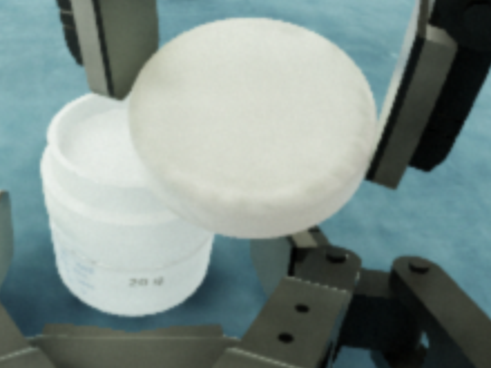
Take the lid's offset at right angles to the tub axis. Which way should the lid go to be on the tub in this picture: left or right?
left

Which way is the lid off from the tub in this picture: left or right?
right

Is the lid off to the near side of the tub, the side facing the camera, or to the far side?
near

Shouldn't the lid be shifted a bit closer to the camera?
No

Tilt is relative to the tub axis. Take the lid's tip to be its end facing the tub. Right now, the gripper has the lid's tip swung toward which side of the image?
Right

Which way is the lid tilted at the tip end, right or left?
Right

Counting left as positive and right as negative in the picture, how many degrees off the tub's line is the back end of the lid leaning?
6.8°

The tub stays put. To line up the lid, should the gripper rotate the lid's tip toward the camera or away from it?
Rotate the tip 18.0° toward the camera.

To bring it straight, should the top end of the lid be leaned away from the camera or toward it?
Lean it 18.0 degrees away from the camera.

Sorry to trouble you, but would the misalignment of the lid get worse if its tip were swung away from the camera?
Yes
